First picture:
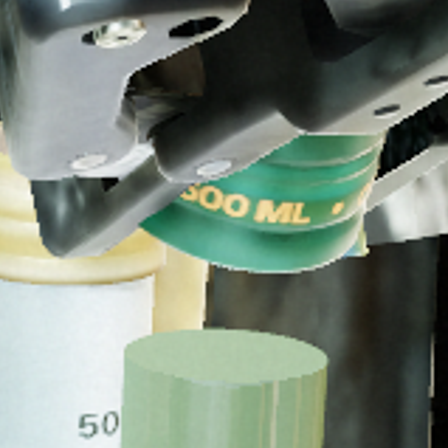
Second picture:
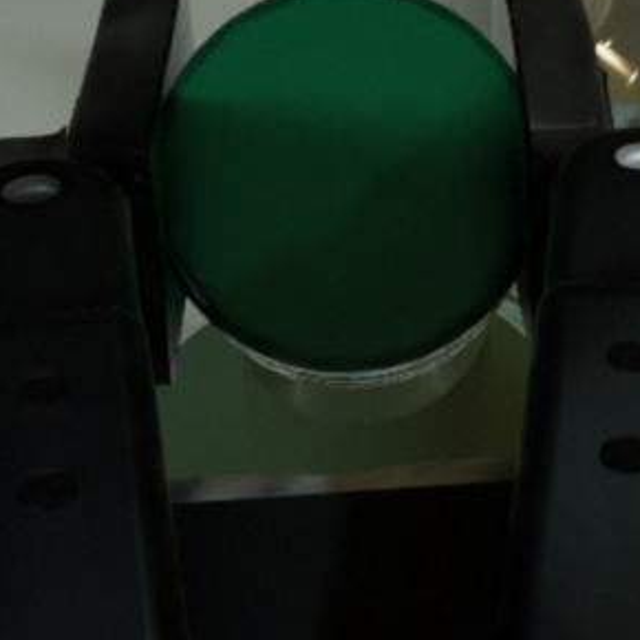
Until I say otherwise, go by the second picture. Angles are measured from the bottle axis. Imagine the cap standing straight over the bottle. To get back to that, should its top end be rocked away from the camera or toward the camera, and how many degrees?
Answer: Away from the camera, 20 degrees.
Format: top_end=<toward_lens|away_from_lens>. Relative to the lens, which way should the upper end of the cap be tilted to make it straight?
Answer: top_end=away_from_lens
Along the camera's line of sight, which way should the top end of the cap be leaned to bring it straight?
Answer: Away from the camera
